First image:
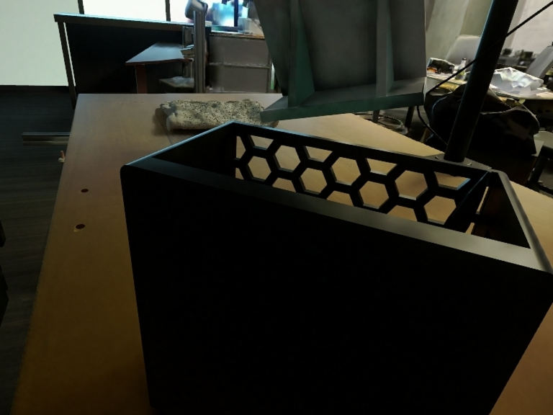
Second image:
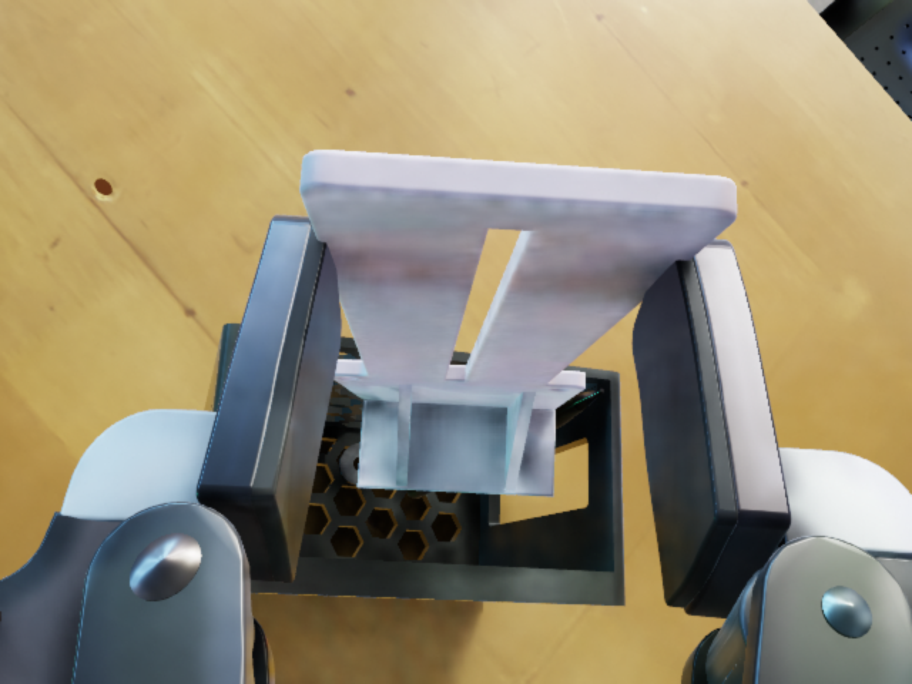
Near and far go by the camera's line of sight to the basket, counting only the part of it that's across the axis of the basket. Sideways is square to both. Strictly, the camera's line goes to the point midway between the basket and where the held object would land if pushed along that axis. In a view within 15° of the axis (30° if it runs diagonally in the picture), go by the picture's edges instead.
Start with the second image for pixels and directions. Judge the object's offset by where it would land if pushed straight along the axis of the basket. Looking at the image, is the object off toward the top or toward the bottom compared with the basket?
It's off toward the top of the image.
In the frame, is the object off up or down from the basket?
up
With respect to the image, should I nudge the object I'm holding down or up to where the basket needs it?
down
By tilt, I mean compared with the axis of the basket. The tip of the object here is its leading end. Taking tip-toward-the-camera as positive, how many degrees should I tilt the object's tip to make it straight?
16 degrees
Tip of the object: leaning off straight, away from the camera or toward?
Away
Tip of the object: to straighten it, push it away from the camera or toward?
Toward
